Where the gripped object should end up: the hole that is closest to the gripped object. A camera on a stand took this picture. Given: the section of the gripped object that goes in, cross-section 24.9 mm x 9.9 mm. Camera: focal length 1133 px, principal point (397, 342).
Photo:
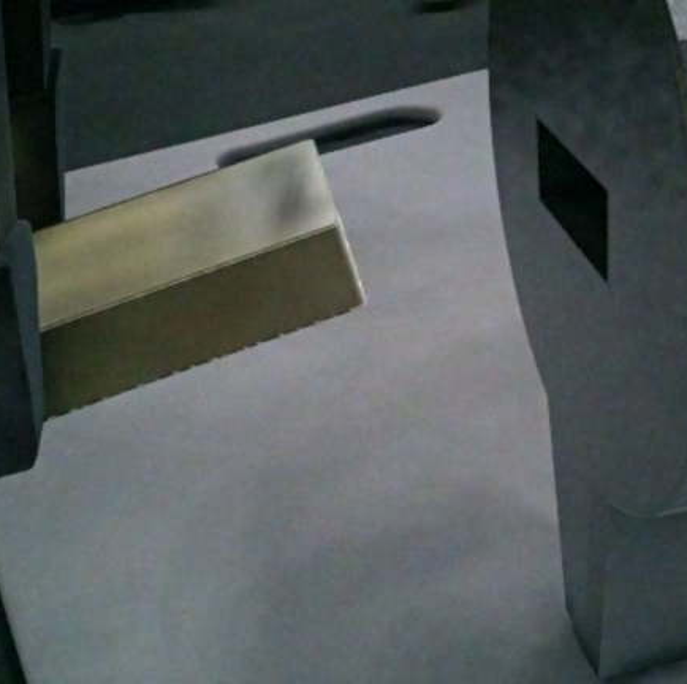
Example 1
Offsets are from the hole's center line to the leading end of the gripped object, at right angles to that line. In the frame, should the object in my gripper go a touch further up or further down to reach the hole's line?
down
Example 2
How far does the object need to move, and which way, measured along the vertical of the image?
1.9 mm toward the bottom
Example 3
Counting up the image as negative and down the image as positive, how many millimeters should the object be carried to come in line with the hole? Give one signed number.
+1.9 mm
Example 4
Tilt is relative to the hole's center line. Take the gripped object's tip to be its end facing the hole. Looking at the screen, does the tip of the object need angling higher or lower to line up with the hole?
Lower
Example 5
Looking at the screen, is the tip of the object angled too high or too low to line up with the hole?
Too high
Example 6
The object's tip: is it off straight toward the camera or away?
Toward, by 5°.
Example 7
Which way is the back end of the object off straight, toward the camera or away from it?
Away from the camera, by 5°.
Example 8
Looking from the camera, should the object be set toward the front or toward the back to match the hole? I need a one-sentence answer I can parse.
It should be set toward the back.
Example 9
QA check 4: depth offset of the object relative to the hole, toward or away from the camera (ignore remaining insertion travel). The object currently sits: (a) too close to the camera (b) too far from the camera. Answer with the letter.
a
